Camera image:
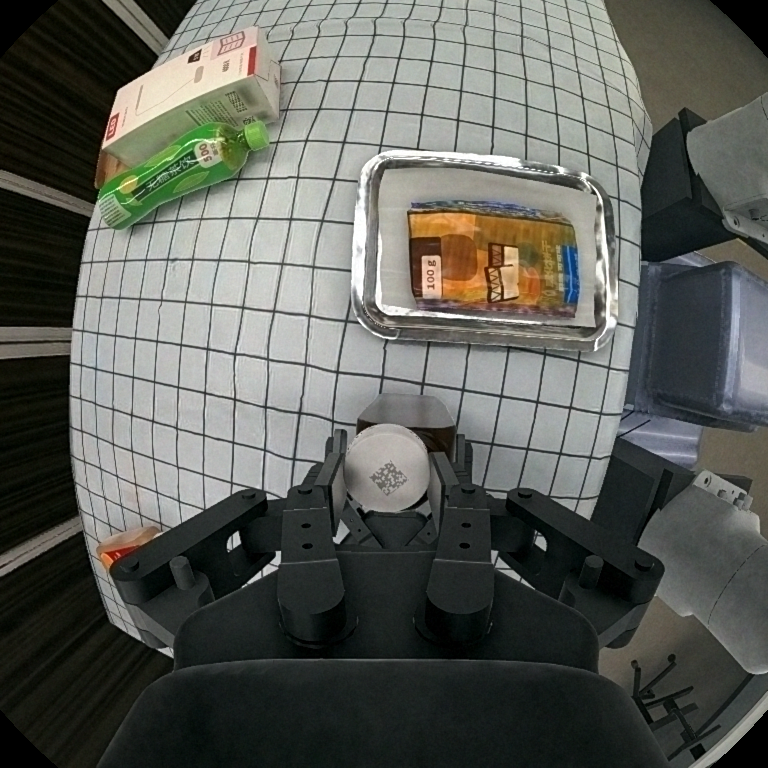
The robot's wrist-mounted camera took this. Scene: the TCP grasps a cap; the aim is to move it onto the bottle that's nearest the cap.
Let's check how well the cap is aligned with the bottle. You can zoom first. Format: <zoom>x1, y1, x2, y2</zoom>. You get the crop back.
<zoom>260, 340, 470, 550</zoom>
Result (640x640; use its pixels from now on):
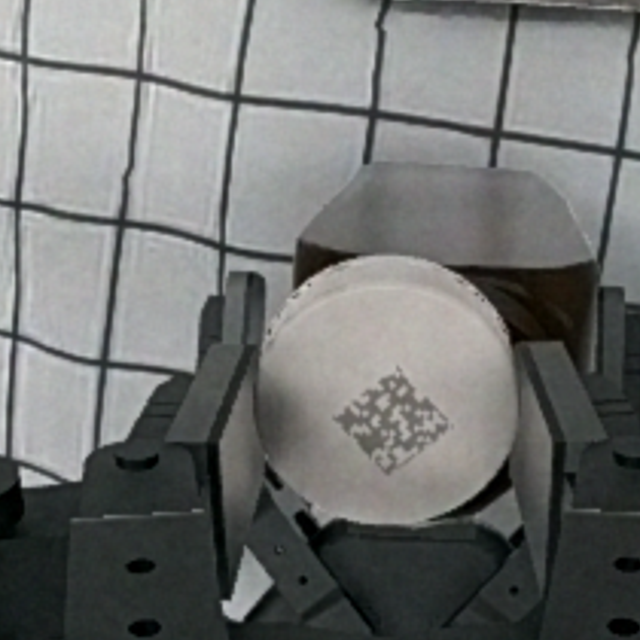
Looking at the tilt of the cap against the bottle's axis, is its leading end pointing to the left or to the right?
left
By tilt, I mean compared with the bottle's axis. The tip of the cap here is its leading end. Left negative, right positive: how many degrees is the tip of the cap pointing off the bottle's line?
-3°
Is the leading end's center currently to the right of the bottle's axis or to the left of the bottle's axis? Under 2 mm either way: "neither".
left
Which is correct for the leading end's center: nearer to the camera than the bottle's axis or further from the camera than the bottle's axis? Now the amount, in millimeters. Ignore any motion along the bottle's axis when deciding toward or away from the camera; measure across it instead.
14 mm nearer
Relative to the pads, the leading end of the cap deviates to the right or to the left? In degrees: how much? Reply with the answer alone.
0°
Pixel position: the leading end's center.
[387, 378]
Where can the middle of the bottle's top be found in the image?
[435, 434]
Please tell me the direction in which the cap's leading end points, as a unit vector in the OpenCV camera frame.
[0.02, -0.12, 0.99]
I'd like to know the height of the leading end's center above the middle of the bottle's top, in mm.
13
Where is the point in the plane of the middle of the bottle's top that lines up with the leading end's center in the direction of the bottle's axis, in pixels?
[392, 352]
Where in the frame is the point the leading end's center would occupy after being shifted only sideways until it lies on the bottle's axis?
[433, 466]
